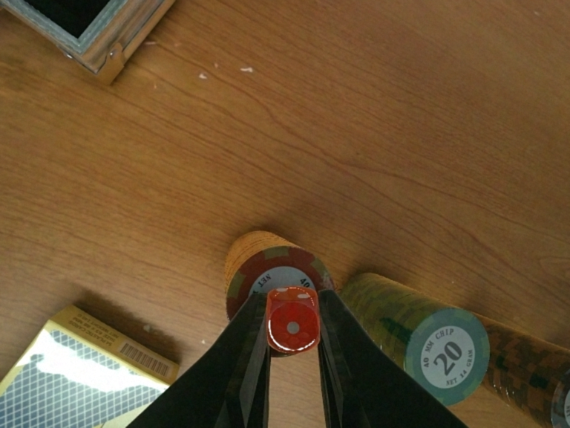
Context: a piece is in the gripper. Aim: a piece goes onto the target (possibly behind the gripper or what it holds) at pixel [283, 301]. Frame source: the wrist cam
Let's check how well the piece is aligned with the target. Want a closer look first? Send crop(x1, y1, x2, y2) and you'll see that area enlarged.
crop(130, 188, 370, 428)
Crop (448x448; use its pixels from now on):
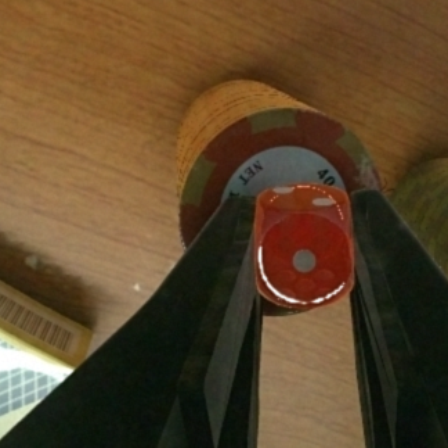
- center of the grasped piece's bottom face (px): [303, 224]
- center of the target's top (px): [285, 212]
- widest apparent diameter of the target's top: 214 px
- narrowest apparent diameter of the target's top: 199 px
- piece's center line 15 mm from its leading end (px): [304, 258]
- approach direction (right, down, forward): [-0.21, -0.02, 0.98]
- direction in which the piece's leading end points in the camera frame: [0.02, -0.05, 1.00]
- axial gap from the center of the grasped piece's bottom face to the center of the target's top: 2.1 mm
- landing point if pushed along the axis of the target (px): [301, 220]
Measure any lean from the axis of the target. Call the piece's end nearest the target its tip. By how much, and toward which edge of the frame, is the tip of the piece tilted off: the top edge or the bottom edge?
1.7° toward the top edge
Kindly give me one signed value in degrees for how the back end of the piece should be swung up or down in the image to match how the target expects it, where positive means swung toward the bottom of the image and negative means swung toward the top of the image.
-1.7°
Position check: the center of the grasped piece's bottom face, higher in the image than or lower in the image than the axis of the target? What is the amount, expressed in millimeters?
lower, 1.8 mm
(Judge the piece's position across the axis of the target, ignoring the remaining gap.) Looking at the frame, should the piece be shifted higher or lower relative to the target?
Higher
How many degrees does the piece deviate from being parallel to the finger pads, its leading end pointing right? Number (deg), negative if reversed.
-0.1
